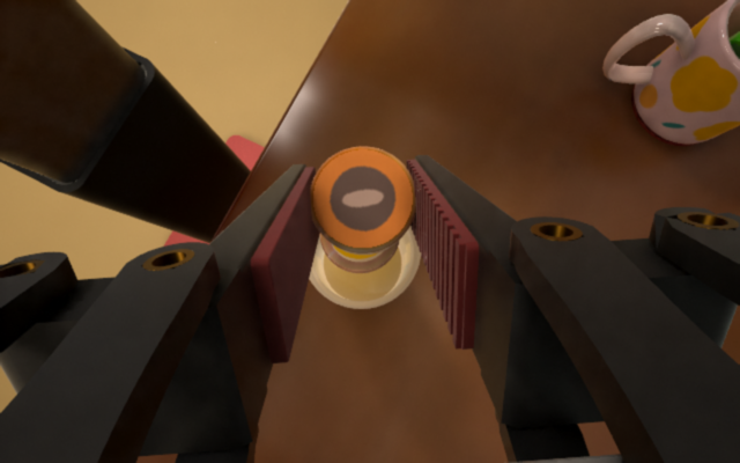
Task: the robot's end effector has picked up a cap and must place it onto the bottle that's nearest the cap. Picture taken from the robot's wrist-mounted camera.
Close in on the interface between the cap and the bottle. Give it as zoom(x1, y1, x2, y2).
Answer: zoom(280, 130, 460, 310)
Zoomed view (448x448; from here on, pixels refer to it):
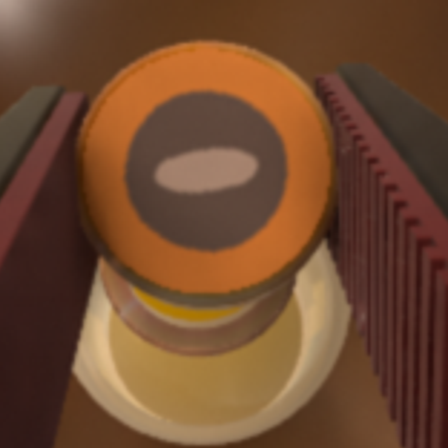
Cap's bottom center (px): (208, 188)
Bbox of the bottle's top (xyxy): [101, 156, 296, 349]
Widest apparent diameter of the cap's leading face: 245 px
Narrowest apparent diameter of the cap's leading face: 240 px
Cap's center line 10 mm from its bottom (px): (207, 175)
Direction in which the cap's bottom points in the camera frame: [0.00, 0.09, 1.00]
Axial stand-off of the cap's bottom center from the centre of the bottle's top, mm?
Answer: Unclear when looking along the axis: probably 30 to 46 mm. A side view would help.
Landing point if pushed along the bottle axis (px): (209, 237)
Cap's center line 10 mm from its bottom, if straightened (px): (208, 168)
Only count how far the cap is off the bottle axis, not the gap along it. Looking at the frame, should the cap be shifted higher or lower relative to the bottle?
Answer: Lower
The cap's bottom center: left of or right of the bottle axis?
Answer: Right
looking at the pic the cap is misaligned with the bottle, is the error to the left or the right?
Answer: to the right
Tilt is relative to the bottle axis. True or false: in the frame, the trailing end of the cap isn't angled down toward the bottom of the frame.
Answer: False
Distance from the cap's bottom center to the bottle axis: 3 mm
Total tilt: 5 degrees
